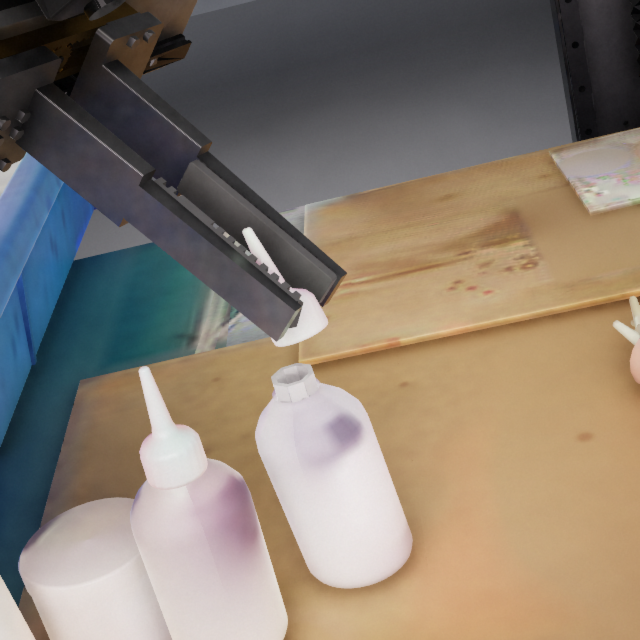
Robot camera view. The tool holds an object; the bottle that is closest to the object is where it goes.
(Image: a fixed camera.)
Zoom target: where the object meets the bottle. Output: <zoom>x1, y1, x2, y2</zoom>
<zoom>150, 160, 420, 430</zoom>
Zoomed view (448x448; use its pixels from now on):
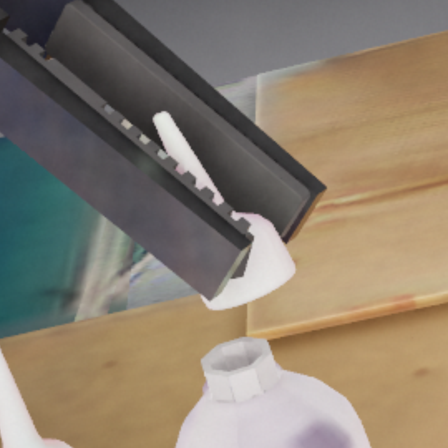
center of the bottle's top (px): [236, 355]
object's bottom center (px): [253, 290]
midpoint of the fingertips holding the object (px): [265, 239]
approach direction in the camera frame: [0.24, 0.87, 0.43]
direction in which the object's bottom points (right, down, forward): [0.43, 0.85, 0.31]
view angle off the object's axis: 72°
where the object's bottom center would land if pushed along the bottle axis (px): [265, 333]
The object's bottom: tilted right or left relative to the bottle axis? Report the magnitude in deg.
right, 11°
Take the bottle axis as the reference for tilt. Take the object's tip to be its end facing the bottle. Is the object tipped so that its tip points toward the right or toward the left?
Its tip points toward the right.
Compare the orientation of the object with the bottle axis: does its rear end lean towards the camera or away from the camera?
away
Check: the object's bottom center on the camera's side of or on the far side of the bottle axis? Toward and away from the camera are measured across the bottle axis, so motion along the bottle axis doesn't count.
far side
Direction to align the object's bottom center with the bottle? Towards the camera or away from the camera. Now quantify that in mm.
towards, 4.8 mm
